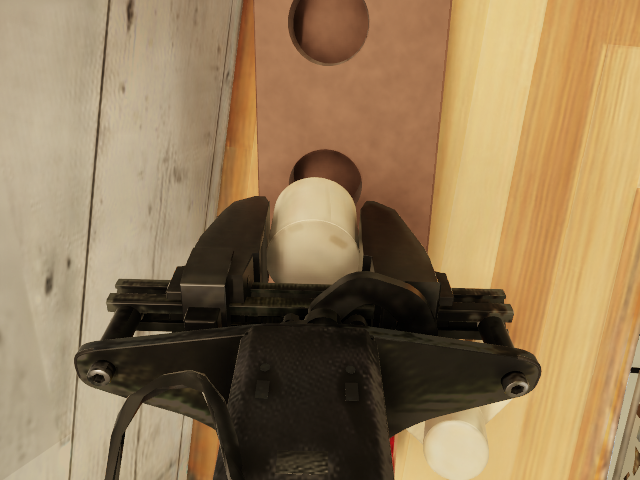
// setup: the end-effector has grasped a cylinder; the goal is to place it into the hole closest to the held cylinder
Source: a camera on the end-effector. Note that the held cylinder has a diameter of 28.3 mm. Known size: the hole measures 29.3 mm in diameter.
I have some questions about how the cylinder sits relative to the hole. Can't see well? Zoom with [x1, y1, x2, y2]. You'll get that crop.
[210, 90, 400, 280]
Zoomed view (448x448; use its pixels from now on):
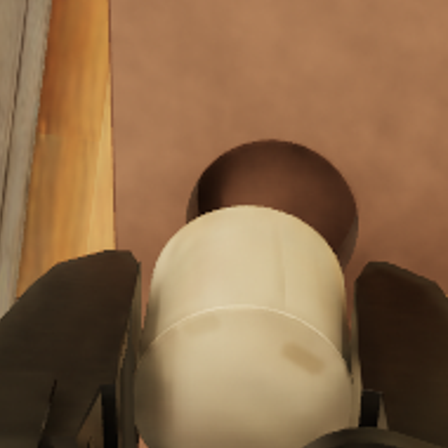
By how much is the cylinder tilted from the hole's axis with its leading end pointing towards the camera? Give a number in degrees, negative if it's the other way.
9
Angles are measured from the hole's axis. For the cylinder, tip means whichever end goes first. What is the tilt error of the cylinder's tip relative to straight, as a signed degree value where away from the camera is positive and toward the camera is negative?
-9°
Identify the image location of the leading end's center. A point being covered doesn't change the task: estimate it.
[248, 293]
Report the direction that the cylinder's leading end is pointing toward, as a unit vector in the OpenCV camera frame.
[0.01, -0.51, 0.86]
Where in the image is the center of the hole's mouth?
[271, 225]
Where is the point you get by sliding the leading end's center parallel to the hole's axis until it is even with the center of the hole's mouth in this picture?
[260, 235]
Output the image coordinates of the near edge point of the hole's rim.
[288, 141]
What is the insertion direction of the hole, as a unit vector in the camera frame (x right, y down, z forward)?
[0.06, -0.36, 0.93]
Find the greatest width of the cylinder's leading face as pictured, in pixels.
193 px
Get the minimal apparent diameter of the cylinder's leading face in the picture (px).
170 px
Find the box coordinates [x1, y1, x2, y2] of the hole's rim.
[185, 139, 358, 307]
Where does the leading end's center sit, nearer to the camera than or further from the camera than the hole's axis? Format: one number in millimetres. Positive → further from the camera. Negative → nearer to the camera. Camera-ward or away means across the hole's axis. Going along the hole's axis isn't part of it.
2.0
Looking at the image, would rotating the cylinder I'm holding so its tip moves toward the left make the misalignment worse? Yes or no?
Yes
